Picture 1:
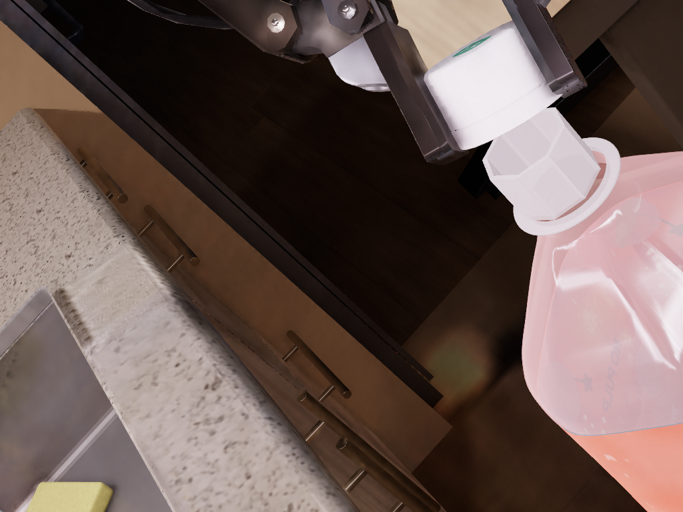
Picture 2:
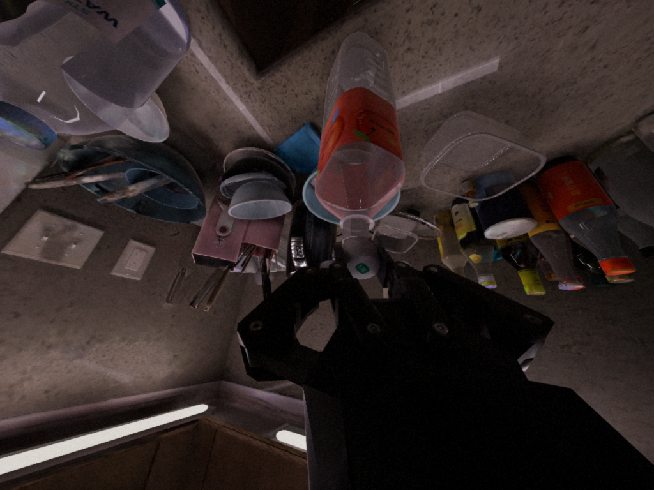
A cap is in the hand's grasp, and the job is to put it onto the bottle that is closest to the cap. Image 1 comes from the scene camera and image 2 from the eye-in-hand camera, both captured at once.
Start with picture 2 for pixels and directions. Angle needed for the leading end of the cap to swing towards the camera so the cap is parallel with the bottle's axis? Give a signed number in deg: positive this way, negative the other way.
23

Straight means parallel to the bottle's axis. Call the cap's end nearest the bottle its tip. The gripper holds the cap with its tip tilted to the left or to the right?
The tip is tilted to the left.

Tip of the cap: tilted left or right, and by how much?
Left by 9°
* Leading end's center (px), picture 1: x=513, y=119
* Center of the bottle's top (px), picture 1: x=522, y=143
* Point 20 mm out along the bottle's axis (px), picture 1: x=479, y=94
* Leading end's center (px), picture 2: x=358, y=249
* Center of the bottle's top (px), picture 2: x=355, y=242
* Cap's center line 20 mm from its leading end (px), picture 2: x=362, y=266
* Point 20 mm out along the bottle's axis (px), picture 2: x=355, y=263
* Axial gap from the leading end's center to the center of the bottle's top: 7.4 mm
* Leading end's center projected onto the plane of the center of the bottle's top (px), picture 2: x=358, y=242
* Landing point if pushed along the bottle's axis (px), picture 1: x=529, y=137

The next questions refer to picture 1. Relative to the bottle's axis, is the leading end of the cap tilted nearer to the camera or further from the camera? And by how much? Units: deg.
Nearer, 22°

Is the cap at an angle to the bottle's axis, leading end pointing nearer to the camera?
Yes
